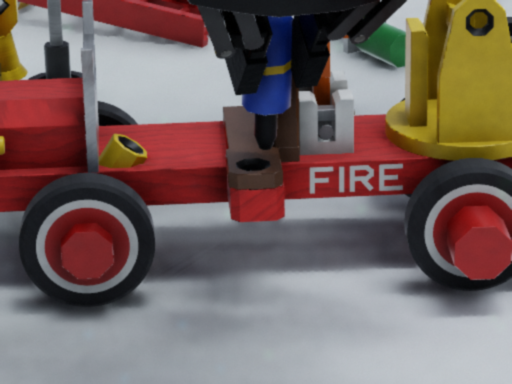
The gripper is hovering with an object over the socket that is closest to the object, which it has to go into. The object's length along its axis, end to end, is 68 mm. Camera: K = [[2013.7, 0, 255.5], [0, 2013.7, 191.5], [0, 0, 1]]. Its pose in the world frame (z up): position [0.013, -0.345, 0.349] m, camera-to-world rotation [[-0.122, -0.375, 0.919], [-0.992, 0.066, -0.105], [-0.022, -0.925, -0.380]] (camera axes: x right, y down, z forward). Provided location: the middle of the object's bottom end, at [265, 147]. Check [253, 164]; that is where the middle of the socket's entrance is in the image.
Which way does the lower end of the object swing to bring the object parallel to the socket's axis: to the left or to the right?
Right
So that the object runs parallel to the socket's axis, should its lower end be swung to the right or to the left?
Right
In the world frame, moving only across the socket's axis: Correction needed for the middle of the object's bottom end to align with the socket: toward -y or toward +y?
+y
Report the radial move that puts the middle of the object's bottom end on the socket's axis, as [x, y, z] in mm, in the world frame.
[-4.3, 5.0, 0.0]
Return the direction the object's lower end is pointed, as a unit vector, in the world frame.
[0.05, 0.03, -1.00]
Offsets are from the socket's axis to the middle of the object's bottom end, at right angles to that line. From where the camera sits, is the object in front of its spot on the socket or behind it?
behind
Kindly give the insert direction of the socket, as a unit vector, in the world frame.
[0.00, 0.00, -1.00]
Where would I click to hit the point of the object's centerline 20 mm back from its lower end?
[266, 95]
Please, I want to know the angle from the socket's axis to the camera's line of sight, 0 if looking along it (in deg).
68
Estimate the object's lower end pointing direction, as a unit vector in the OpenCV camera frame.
[-0.02, 0.90, 0.43]
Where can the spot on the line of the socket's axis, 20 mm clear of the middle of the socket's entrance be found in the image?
[251, 111]
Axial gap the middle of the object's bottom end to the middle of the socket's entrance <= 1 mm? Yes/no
No
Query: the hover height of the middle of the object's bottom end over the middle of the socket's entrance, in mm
4.4
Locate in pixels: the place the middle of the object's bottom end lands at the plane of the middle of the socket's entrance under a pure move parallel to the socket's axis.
[265, 159]
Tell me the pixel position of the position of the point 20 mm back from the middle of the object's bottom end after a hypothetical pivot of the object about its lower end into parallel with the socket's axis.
[264, 94]
